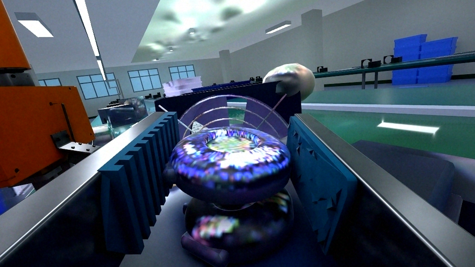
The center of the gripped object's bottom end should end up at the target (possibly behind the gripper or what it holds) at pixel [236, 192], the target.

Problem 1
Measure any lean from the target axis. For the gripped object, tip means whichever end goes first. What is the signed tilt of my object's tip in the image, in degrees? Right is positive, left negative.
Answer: -10°
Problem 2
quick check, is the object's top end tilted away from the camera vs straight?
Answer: no
